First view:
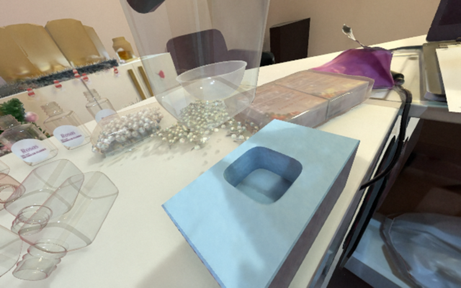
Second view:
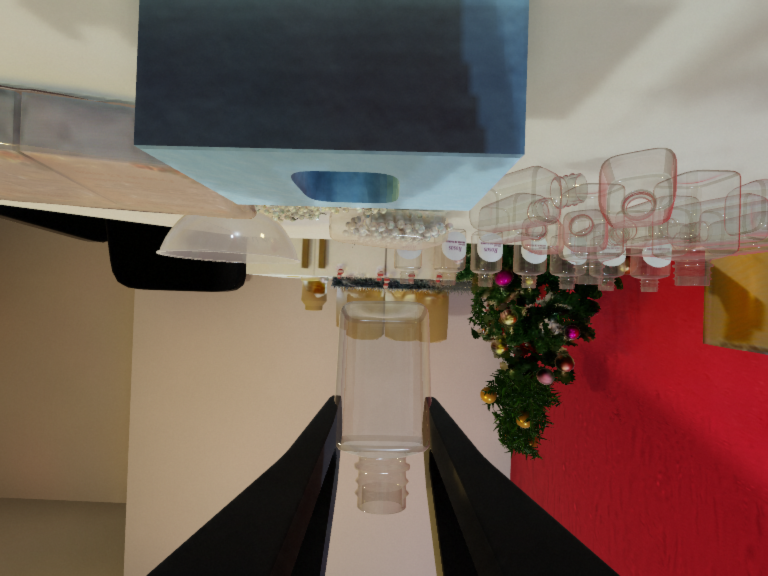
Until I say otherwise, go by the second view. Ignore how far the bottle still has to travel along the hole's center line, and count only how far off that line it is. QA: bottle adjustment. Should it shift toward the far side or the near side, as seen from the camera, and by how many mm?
Near side, 11.9 mm
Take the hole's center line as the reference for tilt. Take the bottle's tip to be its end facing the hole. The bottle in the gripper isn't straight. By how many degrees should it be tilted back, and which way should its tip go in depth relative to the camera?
18.0°, tip toward the camera
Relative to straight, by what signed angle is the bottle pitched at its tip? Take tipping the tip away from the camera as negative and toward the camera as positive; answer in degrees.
-18.0°
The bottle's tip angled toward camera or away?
away
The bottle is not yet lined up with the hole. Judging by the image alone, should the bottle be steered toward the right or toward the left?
Toward the left
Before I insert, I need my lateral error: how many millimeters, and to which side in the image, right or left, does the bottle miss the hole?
12.9 mm, right
